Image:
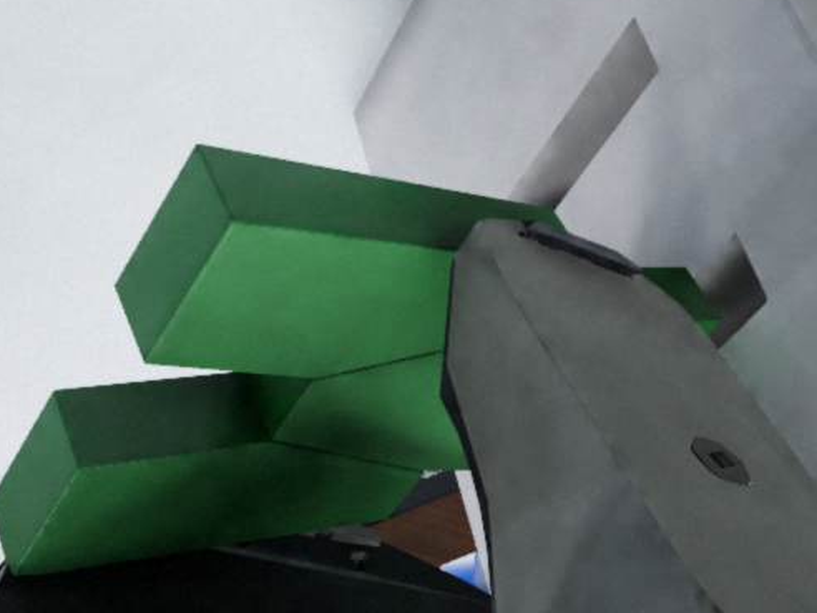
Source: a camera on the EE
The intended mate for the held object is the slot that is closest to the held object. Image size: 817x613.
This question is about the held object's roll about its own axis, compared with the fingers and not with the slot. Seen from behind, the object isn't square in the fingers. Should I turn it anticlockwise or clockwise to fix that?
clockwise
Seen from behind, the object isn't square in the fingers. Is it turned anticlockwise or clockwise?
anticlockwise
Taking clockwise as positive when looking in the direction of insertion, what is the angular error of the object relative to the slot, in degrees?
-8°
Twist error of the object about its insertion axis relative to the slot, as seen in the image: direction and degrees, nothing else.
counterclockwise 8°
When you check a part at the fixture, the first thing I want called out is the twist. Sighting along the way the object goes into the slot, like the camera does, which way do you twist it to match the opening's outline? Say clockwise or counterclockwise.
clockwise
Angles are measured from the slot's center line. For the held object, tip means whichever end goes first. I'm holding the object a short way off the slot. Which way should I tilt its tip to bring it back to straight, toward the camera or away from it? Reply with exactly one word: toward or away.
toward
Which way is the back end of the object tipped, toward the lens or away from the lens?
Toward the lens
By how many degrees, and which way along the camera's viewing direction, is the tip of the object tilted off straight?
13° away from the camera
